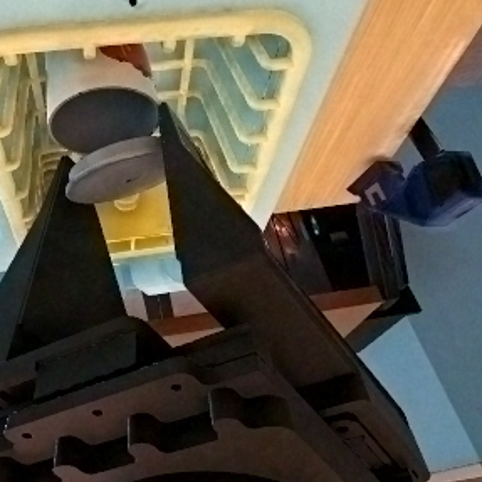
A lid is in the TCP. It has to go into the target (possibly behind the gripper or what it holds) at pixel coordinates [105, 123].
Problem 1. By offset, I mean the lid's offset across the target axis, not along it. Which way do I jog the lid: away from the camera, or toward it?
toward

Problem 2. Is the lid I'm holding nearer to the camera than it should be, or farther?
It's farther than it should be.
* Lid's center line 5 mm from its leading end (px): [126, 174]

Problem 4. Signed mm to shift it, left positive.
4.4 mm

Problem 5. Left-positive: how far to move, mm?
4.4 mm
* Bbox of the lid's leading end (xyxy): [68, 135, 174, 184]
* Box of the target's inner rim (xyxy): [51, 87, 158, 153]
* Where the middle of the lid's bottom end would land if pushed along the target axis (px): [117, 130]
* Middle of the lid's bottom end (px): [122, 161]
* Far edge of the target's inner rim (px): [110, 153]

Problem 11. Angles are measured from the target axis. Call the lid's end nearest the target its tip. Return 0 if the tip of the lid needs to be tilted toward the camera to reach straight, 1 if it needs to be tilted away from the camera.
1

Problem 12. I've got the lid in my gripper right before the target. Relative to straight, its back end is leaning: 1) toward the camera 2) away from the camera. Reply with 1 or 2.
2
